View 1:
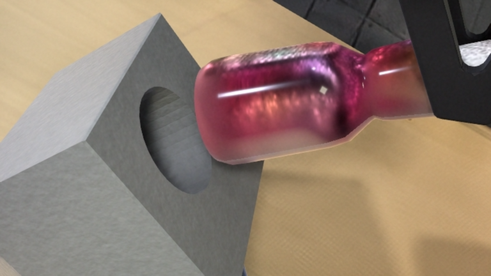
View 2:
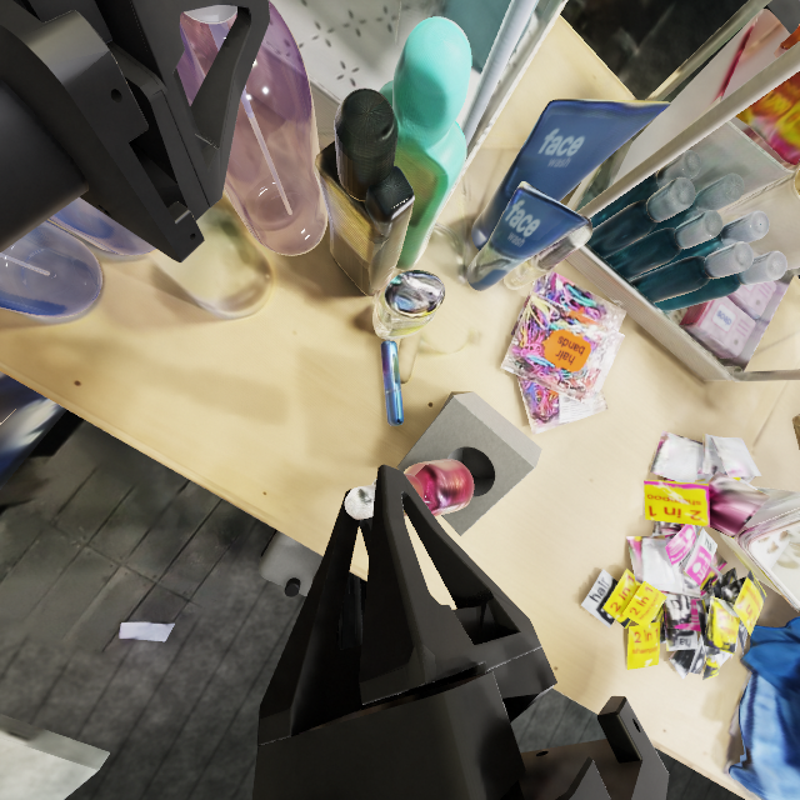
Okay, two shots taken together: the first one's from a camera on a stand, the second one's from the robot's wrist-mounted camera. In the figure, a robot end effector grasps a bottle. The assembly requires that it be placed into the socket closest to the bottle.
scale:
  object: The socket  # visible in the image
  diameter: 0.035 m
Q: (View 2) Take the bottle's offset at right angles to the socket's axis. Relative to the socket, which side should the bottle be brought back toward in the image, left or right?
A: Right
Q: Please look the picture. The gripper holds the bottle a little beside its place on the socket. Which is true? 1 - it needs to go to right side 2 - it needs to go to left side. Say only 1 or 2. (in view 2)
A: 1
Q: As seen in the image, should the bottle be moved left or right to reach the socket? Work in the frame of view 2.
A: Right
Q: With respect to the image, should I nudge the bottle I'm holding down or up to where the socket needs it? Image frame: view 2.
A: up
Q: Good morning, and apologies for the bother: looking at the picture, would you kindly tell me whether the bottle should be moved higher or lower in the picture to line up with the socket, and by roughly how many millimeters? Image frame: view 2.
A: Higher, by 7 mm
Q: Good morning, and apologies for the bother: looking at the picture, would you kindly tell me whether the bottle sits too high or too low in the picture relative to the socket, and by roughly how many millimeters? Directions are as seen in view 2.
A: Too low, by 7 mm
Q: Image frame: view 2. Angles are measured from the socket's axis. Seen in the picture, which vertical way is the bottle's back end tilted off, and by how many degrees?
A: Up, 11°
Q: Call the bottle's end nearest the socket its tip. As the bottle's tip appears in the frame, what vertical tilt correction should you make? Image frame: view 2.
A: Tip tilted up
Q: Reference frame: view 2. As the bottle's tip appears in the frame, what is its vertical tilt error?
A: Tip tilted down
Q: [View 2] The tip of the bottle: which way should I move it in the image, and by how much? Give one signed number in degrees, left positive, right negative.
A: 9°
